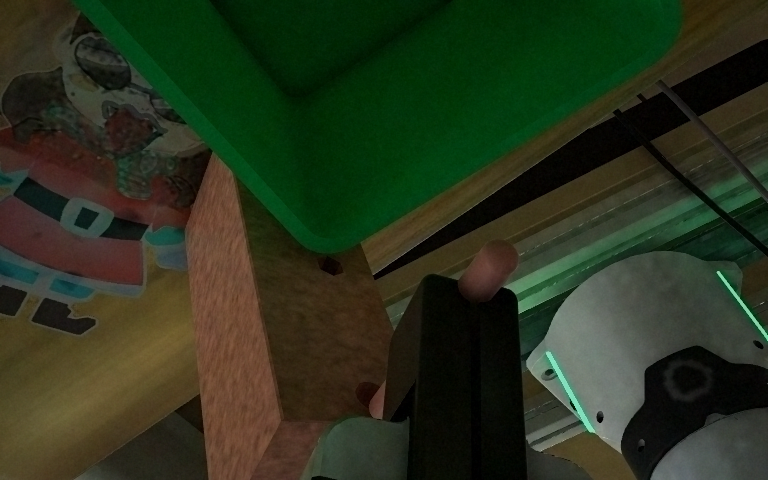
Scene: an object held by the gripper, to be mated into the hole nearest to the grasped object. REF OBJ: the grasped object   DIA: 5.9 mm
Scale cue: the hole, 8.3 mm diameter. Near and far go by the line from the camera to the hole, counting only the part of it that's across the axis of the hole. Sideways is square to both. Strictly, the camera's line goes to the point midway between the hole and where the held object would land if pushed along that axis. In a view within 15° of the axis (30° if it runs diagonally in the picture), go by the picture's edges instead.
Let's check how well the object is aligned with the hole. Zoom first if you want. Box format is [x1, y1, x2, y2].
[300, 360, 420, 480]
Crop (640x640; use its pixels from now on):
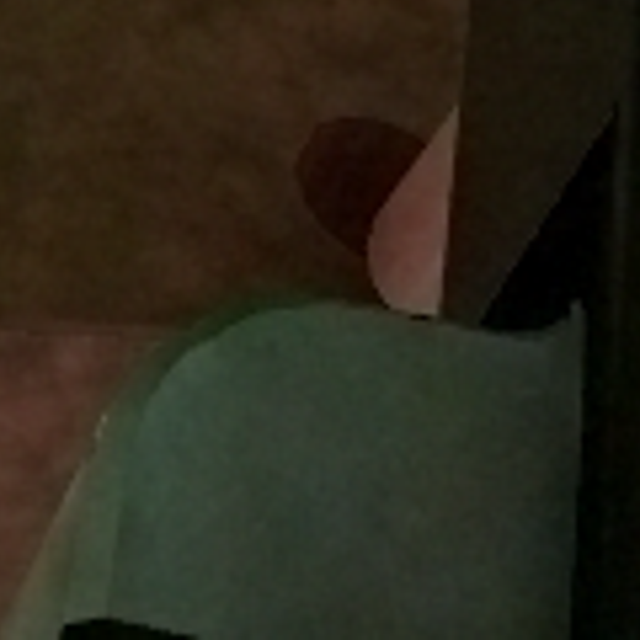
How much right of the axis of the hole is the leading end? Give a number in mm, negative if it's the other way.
3.1
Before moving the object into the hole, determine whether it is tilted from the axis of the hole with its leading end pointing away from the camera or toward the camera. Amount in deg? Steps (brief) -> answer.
If it were straight, the object would be seen about 48° from end-on
It's seen about 26° from end-on
Its rear end leans 48 - 26 = 22° toward the camera, so its leading end points away from the camera
=> 22° away
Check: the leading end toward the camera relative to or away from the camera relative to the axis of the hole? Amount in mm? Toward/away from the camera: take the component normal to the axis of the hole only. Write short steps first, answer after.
Leading end at [426, 271], hole at [385, 193]
Gap along the axis ≈ 1.6 mm
Pushed straight in, it lands at [410, 295]
Its miss has a component of 72.6 px toward the camera
Scale that way ≈ 16.18 px/mm
Offset = 72.6 / 16.18 = 4.5 mm
=> 4.5 mm toward
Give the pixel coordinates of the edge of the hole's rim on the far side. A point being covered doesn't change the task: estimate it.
[421, 138]
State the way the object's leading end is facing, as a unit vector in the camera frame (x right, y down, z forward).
[-0.28, 0.54, 0.79]
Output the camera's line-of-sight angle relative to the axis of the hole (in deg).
49
